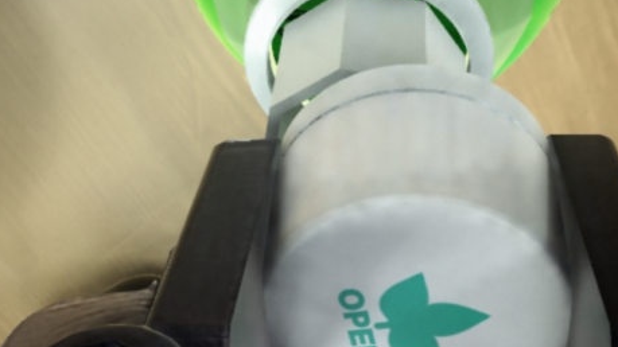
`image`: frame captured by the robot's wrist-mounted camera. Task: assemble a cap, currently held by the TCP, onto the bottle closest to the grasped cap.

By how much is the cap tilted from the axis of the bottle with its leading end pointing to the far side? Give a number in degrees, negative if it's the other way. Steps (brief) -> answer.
If it were straight, the cap would be seen about 41° from end-on
It's seen about 40° from end-on
Its tail end leans 41 - 40 = 1° to the near side, so its leading end points to the far side
So: 1
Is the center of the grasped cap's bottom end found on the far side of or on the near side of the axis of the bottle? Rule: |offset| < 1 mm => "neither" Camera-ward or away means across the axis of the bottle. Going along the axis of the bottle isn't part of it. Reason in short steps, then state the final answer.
Leading end at (413, 179), bottle at (362, 156)
Gap along the axis ≈ 6.3 mm
Pushed straight on, it lands at (413, 142)
Its miss has a component of 15.4 px to the near side
Scale that way ≈ 6.8 px/mm
Offset = 15.4 / 6.8 = 2.3 mm
So: Near side
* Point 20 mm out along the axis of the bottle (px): (355, 285)
